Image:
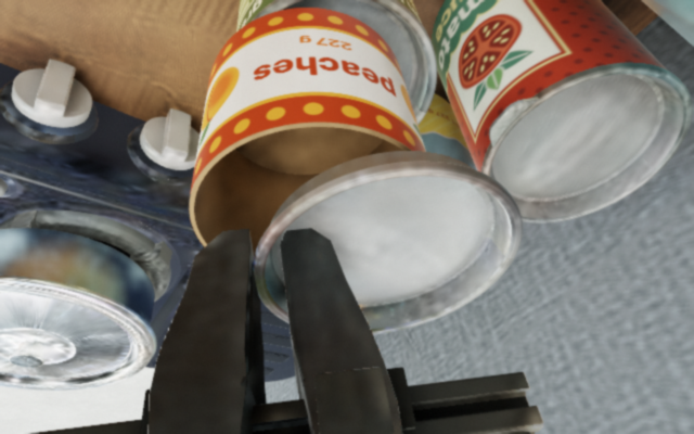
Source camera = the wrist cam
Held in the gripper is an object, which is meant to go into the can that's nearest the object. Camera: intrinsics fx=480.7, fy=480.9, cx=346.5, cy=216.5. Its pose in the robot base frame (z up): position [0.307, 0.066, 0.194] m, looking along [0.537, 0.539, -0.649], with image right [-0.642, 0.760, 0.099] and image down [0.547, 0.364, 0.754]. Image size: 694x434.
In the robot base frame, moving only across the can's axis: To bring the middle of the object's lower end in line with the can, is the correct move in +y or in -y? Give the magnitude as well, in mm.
-y, 13 mm

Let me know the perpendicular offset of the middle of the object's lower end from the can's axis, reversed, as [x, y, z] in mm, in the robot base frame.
[10.4, -12.9, 0.0]

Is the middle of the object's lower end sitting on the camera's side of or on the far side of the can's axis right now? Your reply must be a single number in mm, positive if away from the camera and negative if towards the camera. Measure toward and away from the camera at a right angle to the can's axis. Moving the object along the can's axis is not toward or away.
+2

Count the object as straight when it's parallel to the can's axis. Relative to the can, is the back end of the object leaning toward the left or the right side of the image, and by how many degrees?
Toward the right side, 4 degrees

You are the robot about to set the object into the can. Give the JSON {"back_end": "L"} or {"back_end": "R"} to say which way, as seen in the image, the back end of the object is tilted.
{"back_end": "R"}

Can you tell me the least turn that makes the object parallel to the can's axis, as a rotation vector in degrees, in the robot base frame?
[2, 3, 0]

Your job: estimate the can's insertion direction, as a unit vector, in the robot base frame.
[0.00, 0.00, -1.00]

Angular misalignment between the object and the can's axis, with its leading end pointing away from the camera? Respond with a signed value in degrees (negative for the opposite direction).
+1
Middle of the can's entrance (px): [316, 218]
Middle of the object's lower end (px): [382, 239]
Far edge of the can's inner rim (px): [330, 282]
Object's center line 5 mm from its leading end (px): [386, 254]
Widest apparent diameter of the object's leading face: 237 px
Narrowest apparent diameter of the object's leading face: 146 px
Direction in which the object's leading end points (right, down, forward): [-0.16, -0.74, 0.66]
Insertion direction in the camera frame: [-0.10, -0.75, 0.65]
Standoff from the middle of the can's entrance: 8 mm
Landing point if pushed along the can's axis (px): [378, 215]
